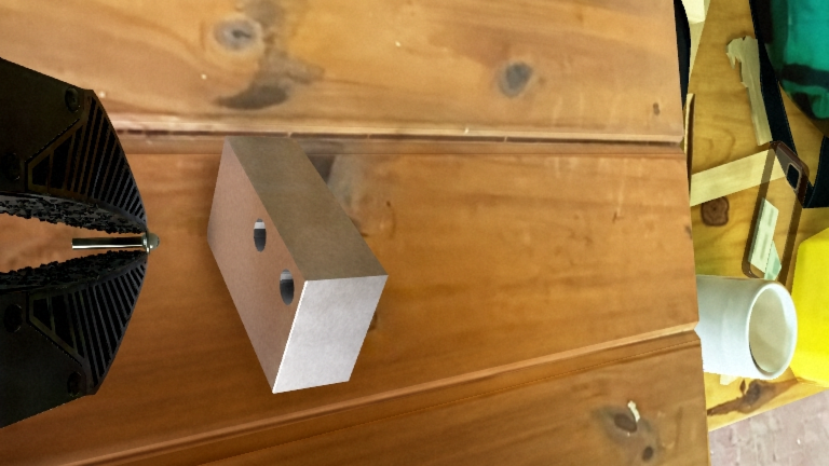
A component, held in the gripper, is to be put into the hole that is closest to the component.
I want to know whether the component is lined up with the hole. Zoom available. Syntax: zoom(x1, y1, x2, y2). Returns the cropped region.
zoom(0, 110, 350, 460)
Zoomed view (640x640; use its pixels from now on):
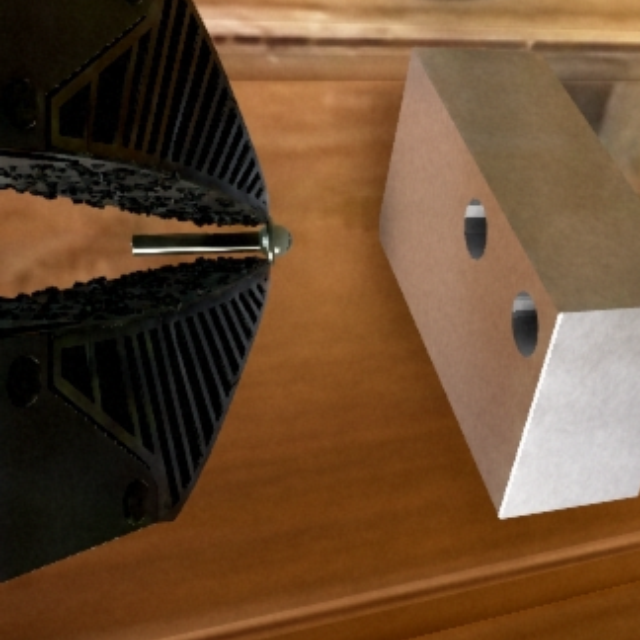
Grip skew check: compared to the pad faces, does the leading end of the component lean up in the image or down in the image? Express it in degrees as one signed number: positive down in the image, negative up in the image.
-2
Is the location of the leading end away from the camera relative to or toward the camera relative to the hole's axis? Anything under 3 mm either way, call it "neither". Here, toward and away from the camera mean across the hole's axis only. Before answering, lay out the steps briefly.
Leading end at (292, 239), hole at (475, 229)
Gap along the axis ≈ 33.1 mm
Pushed straight in, it lands at (491, 233)
Its miss has a component of 15.7 px toward the camera
Scale that way ≈ 2.12 px/mm
Offset = 15.7 / 2.12 = 7.4 mm
Answer: Toward
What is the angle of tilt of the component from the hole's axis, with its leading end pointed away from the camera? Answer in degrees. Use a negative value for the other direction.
-12
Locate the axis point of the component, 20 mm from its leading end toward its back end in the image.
(152, 245)
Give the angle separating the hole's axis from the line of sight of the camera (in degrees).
69 degrees
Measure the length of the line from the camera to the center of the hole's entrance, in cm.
22.8 cm
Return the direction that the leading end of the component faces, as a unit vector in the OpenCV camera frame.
[0.93, -0.03, 0.37]
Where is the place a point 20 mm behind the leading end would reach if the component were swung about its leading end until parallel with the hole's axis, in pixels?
(153, 244)
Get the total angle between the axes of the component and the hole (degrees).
12 degrees
